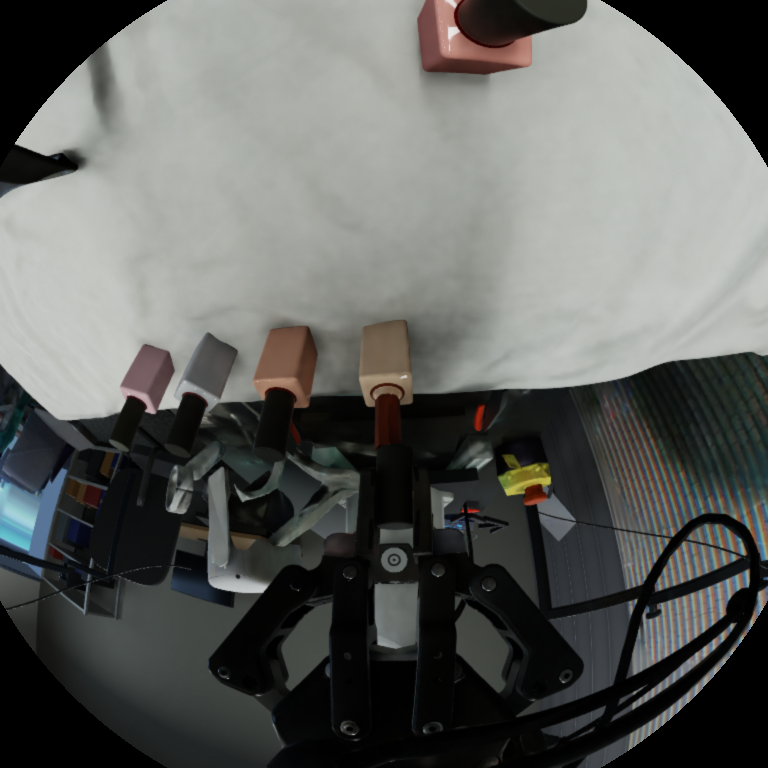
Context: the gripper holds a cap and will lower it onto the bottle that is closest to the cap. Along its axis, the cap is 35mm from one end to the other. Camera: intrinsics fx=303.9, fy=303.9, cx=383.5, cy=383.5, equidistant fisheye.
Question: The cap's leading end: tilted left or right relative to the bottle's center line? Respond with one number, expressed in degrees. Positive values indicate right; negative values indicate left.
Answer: 1

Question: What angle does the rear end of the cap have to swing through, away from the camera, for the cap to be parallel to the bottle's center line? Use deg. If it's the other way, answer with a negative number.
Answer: -1

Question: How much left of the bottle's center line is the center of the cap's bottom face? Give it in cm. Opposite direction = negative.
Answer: -0.31

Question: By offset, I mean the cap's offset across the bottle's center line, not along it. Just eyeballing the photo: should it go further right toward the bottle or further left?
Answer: It should go further left.

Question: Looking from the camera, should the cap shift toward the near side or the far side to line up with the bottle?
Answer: Far side

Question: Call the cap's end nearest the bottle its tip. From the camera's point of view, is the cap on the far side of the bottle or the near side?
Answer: The near side
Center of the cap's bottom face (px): [395, 451]
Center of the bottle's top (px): [388, 449]
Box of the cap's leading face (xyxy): [376, 443, 413, 458]
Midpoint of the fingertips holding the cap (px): [395, 479]
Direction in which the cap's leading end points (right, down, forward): [0.01, -0.79, 0.61]
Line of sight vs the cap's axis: 65°
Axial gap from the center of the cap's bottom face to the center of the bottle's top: 0.25 cm
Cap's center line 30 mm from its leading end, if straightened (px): [397, 515]
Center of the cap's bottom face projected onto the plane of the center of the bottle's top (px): [395, 446]
